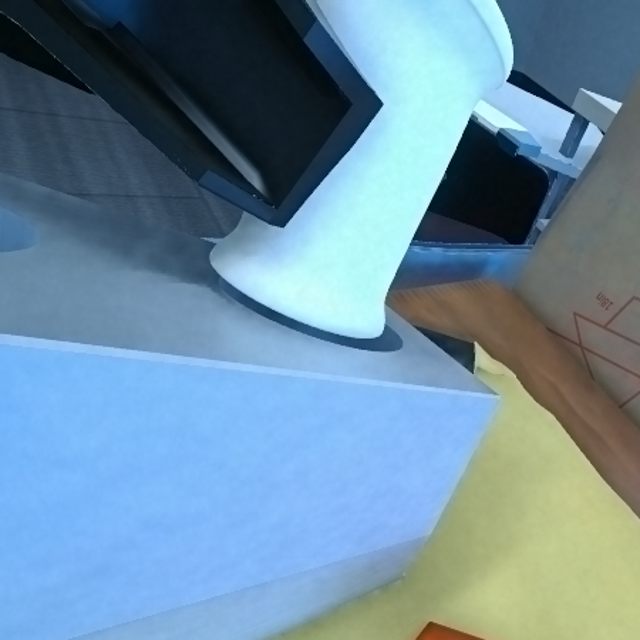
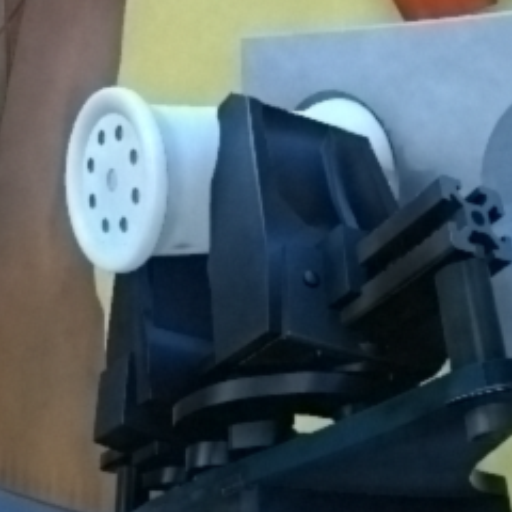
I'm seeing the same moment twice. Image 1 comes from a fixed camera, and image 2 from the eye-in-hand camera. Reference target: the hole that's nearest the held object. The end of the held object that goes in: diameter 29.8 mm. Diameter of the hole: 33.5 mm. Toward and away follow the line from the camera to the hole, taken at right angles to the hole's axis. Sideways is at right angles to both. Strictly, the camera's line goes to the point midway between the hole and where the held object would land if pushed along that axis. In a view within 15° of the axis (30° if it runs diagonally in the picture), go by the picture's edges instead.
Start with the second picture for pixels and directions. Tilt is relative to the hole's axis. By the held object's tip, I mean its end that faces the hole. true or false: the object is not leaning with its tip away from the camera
true

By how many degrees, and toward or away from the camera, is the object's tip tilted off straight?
1.8 degrees, toward the camera.

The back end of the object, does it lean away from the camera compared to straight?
Yes

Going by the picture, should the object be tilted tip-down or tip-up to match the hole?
tip-up

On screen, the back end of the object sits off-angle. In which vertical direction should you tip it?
Down

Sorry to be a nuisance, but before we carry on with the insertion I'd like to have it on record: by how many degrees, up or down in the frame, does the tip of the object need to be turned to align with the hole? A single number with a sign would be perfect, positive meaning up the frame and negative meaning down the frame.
+5.1°

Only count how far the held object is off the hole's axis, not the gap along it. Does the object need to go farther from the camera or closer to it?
Farther from the camera, by 4 mm.

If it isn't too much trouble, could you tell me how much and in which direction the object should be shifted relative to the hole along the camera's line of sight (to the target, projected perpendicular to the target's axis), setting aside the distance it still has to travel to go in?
4 mm away from the camera
